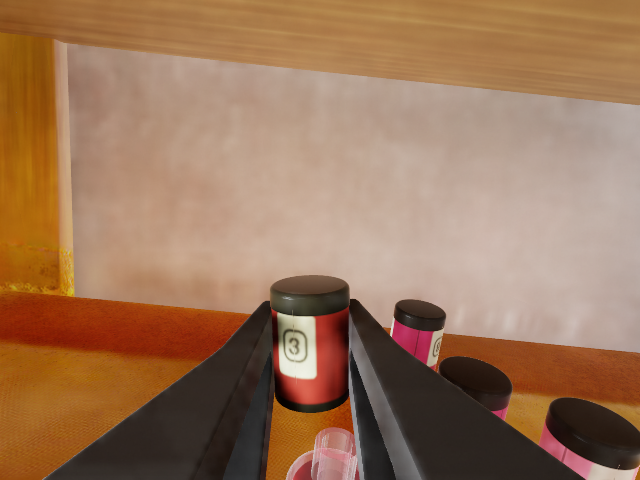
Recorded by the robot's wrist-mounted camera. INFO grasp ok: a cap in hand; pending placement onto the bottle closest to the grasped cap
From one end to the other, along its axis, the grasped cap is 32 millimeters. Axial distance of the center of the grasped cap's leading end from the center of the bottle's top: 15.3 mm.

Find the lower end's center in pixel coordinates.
(312, 390)
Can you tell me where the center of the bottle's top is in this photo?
(337, 442)
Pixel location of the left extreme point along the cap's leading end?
(275, 389)
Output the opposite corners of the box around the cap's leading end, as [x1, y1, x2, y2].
[274, 372, 350, 413]
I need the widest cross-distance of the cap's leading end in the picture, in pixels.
75 px
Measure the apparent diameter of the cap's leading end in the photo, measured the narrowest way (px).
40 px
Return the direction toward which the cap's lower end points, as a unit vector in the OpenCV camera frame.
[0.02, 0.99, 0.16]
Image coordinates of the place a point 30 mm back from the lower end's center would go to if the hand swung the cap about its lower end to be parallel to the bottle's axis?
(324, 293)
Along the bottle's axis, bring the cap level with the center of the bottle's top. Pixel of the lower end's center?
(306, 436)
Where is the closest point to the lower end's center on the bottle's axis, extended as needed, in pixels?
(344, 397)
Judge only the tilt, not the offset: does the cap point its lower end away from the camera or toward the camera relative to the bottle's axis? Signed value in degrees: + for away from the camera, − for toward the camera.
-4
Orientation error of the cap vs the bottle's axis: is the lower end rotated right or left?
right
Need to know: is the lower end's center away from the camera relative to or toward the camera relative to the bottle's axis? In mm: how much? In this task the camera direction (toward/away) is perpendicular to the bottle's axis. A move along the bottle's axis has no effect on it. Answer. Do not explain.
0 mm
